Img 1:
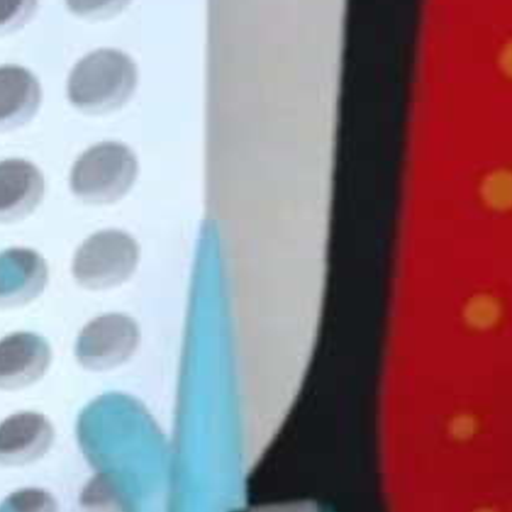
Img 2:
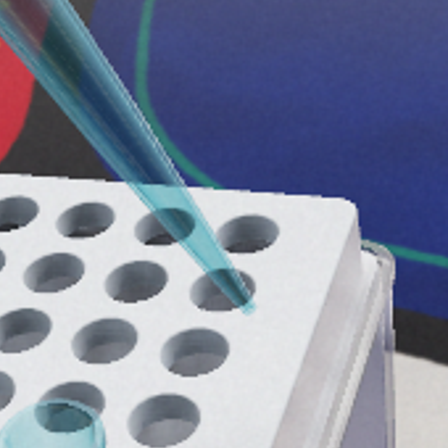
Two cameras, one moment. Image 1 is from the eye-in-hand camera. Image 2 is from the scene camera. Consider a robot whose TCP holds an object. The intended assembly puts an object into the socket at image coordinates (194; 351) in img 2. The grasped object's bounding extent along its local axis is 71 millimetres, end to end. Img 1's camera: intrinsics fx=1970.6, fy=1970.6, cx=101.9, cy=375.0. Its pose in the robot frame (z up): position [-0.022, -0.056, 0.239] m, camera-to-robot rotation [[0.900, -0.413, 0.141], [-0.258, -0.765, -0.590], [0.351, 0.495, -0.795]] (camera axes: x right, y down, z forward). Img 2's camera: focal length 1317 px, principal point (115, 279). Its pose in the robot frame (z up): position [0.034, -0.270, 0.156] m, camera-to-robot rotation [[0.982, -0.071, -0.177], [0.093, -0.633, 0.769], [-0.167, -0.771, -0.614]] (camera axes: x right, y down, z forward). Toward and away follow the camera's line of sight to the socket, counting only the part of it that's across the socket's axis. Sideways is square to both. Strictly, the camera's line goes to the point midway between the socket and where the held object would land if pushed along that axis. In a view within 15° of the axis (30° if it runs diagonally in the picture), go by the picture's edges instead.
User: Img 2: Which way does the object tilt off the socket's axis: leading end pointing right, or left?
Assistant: right

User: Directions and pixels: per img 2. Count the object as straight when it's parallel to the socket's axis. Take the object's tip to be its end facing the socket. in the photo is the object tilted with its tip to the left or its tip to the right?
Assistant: right

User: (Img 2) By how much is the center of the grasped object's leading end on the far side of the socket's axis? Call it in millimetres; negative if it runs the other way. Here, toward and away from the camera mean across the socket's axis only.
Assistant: -5.6

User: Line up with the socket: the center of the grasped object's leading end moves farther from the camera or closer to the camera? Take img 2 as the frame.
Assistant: farther

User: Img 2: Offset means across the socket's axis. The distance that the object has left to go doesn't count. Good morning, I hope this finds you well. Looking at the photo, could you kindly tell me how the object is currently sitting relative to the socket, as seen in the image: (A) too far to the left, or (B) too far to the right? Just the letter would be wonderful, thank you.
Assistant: B

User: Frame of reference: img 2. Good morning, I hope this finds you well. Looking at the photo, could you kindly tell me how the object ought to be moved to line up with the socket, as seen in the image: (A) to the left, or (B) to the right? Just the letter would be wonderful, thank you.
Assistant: A

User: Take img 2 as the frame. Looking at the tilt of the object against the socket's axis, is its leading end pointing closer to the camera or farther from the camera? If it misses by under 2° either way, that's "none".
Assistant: closer

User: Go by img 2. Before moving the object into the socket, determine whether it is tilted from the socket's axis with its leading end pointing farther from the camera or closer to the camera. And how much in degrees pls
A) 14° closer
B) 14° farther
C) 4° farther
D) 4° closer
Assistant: D
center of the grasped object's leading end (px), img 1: (208, 222)
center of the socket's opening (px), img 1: (104, 176)
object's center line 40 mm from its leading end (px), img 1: (206, 468)
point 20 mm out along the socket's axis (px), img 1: (175, 260)
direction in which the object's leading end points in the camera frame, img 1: [0.05, -0.61, 0.79]
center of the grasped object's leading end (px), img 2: (250, 310)
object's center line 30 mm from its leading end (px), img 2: (83, 84)
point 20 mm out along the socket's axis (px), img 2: (167, 202)
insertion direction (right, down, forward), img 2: [0.17, 0.77, 0.61]
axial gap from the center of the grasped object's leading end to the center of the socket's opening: 9.2 mm
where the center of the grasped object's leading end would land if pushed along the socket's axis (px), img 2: (260, 377)
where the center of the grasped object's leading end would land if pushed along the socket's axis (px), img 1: (174, 185)

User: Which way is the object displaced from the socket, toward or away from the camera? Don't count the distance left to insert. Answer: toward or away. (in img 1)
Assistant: away

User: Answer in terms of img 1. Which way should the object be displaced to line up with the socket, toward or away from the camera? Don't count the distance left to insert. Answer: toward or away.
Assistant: toward
